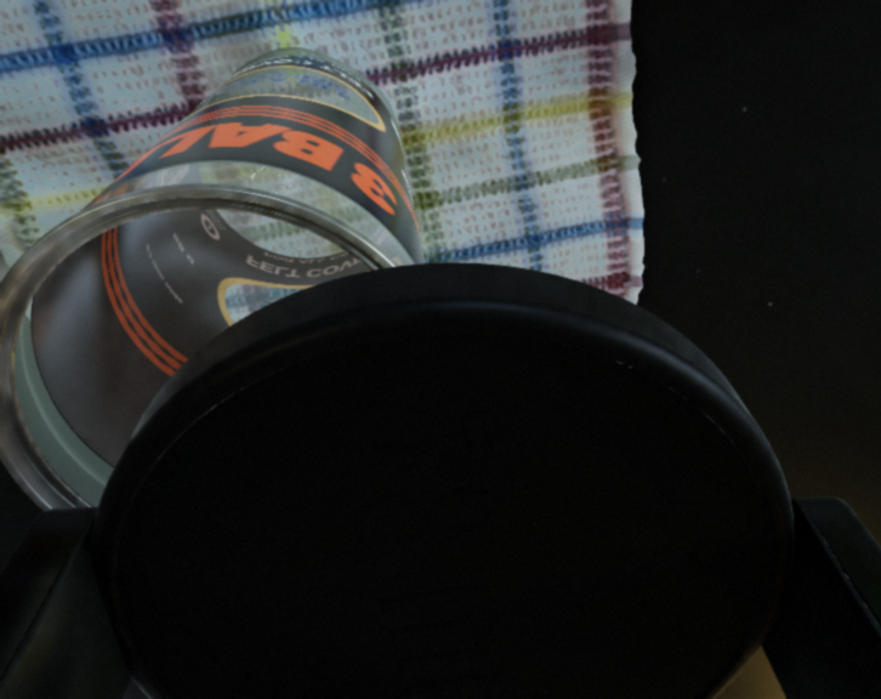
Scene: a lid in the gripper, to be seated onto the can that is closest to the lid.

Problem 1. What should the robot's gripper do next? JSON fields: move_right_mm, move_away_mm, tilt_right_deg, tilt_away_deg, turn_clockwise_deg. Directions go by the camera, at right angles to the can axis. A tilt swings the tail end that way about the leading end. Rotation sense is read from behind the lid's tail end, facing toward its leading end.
{"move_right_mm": -32.2, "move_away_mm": 5.3, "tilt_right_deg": 3, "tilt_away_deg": -3, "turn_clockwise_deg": 0}
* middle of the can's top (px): (227, 413)
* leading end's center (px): (448, 552)
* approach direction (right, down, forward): [-0.12, -0.47, 0.88]
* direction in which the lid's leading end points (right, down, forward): [-0.06, -0.51, 0.86]
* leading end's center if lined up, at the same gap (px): (178, 579)
